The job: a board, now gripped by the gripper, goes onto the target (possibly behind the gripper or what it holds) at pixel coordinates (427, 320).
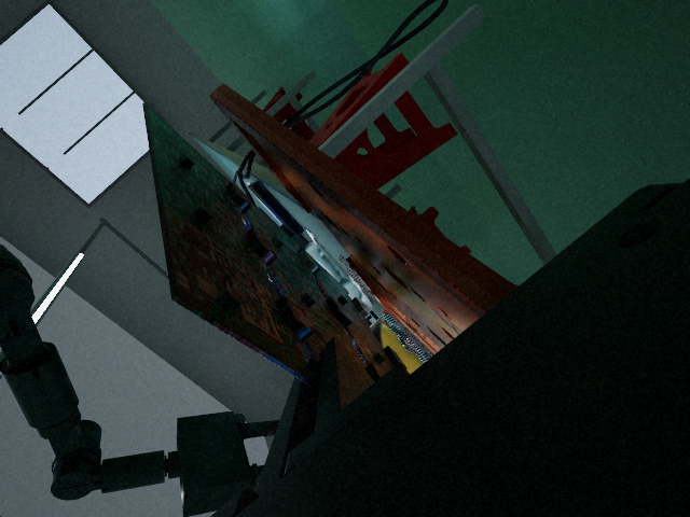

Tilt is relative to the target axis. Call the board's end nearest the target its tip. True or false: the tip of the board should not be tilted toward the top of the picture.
False

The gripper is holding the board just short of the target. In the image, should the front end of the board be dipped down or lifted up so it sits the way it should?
up

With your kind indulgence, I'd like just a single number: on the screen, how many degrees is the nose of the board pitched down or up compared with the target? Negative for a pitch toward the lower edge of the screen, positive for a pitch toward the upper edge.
-4°

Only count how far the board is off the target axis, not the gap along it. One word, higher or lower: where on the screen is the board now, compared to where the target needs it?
higher

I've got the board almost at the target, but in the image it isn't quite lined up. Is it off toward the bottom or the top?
top

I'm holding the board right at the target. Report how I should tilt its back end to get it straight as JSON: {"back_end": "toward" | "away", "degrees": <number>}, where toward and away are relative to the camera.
{"back_end": "toward", "degrees": 8}

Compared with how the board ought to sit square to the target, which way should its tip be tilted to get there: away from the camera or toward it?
Away from the camera

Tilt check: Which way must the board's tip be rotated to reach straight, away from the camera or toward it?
The tip must be rotated 8° away from the camera.
